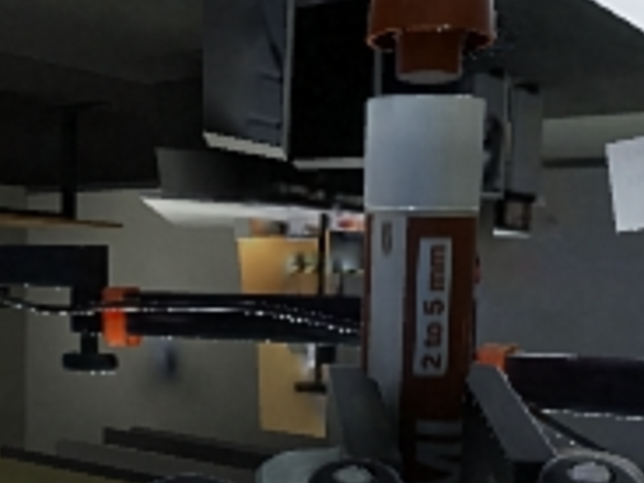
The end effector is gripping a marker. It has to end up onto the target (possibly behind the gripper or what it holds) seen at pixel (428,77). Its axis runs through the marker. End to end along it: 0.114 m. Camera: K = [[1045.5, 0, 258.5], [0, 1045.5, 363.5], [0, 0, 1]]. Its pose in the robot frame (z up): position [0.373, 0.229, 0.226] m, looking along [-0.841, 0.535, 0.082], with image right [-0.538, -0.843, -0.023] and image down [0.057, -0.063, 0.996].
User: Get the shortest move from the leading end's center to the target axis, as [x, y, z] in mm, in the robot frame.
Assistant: [4.3, -2.3, 0.0]
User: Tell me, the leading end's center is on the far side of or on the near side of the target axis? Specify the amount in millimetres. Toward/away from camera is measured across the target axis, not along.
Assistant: Unclear from this view: somewhere between 1.0 mm to the near side and 11.0 mm to the far side. A closer look or another angle would help.
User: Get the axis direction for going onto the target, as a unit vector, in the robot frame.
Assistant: [0.00, 0.00, -1.00]
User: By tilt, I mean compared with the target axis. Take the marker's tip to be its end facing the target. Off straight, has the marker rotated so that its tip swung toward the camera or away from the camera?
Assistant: Toward the camera
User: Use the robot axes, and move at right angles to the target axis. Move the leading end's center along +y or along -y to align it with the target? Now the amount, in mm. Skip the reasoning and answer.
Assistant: 2.3 mm -y
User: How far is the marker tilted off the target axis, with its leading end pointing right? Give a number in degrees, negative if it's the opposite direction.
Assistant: 0.2
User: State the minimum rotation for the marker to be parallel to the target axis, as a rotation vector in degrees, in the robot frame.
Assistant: [2, 5, 0]
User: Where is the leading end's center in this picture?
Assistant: [425, 99]
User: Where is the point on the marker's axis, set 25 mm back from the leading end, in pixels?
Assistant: [419, 263]
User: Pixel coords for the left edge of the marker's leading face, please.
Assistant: [366, 99]
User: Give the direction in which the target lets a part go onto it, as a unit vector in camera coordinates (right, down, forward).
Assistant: [0.02, -1.00, -0.08]
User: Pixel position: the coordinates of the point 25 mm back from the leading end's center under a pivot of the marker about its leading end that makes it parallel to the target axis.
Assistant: [419, 263]
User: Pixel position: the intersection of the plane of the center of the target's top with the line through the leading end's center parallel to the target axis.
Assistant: [426, 83]
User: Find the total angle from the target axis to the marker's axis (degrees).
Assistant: 5.6
